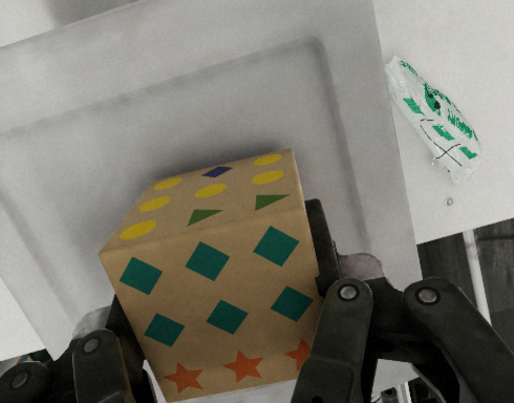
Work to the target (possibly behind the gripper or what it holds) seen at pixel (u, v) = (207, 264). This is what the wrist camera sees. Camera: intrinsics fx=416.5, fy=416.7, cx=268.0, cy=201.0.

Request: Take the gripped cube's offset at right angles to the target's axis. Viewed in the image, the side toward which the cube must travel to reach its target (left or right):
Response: Left

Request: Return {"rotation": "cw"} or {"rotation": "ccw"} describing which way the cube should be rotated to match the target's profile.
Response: {"rotation": "ccw"}

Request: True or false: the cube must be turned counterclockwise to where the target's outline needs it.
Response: True

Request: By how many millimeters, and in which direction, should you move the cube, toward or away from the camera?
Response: 21.8 mm away from the camera

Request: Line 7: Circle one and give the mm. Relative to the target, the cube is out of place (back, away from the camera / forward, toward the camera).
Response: Forward, toward the camera, 21.8 mm
